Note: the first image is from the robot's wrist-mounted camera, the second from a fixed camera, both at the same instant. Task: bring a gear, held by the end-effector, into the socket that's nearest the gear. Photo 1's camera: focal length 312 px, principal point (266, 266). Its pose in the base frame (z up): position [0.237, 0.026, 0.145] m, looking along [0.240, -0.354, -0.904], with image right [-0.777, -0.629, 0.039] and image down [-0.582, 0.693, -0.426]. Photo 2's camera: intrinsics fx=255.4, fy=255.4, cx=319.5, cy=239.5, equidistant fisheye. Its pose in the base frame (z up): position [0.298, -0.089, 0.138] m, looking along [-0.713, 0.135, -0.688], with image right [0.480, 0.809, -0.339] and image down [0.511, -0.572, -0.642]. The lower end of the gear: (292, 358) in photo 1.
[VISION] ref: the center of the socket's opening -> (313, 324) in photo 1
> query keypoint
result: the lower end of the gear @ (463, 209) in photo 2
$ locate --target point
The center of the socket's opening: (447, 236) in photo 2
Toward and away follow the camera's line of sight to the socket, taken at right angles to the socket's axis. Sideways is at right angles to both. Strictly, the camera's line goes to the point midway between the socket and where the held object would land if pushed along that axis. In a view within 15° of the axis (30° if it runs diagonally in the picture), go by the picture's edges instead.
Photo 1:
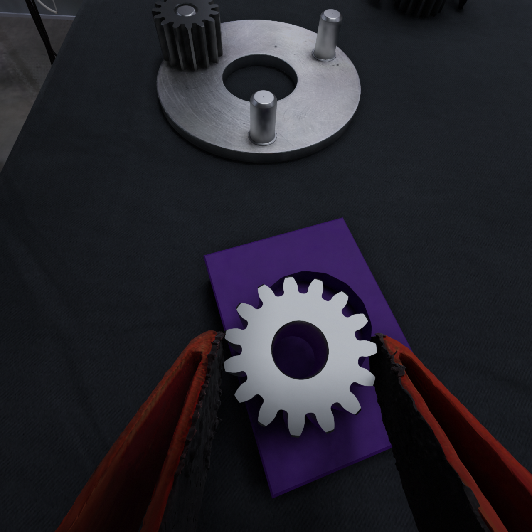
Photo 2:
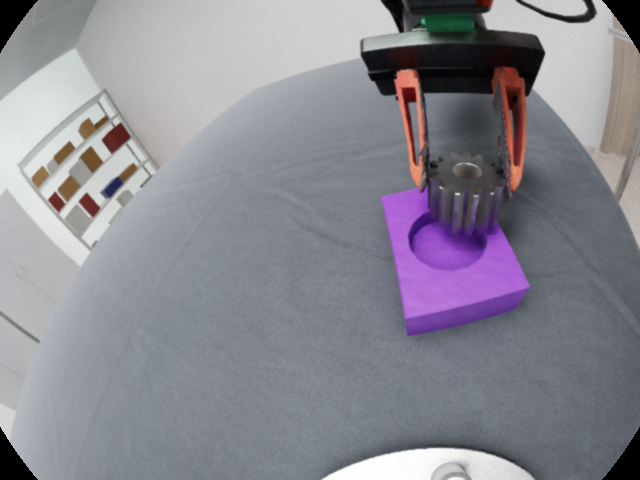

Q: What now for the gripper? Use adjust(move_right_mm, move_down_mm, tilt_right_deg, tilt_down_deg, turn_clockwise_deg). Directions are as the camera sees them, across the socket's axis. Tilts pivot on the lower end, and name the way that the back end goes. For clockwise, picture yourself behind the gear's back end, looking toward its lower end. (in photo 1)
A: adjust(9.3, -13.8, 3, -3, 0)

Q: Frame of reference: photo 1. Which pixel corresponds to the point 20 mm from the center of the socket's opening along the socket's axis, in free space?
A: (323, 309)

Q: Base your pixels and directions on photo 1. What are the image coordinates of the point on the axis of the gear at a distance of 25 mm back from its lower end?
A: (299, 349)

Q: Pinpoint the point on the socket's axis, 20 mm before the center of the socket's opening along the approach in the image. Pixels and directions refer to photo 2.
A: (448, 209)

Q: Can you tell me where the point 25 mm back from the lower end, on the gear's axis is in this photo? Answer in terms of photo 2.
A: (467, 171)

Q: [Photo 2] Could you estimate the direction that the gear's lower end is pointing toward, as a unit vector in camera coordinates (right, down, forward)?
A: [0.28, 0.68, 0.67]

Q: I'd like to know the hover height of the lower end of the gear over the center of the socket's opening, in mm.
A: 7.6 mm

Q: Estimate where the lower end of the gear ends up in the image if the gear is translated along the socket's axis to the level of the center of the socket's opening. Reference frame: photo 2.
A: (463, 218)

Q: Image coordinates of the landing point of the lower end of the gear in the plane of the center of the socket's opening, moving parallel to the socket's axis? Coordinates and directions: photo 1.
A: (290, 361)
